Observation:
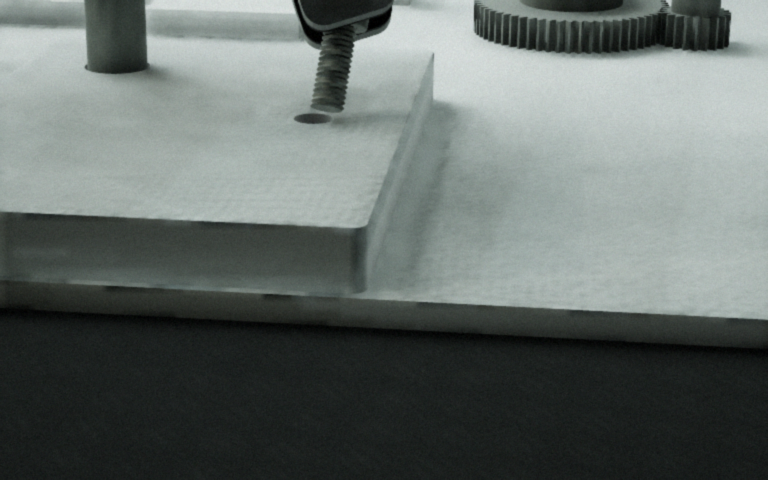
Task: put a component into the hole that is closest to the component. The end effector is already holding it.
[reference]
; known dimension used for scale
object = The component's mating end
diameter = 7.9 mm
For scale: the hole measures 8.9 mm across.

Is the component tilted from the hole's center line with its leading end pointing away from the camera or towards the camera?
Towards
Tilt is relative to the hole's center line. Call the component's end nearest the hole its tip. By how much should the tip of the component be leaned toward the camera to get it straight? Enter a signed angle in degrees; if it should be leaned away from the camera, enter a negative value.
-27°
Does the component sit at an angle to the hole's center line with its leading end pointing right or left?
Left
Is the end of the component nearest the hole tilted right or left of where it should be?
left
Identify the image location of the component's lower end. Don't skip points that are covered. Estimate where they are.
(327, 108)
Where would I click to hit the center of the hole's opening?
(313, 118)
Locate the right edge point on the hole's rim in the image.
(332, 118)
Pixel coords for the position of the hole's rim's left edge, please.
(294, 118)
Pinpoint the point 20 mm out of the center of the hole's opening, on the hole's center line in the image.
(313, 34)
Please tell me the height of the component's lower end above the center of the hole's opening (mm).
2.6 mm
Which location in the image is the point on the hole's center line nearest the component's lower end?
(313, 107)
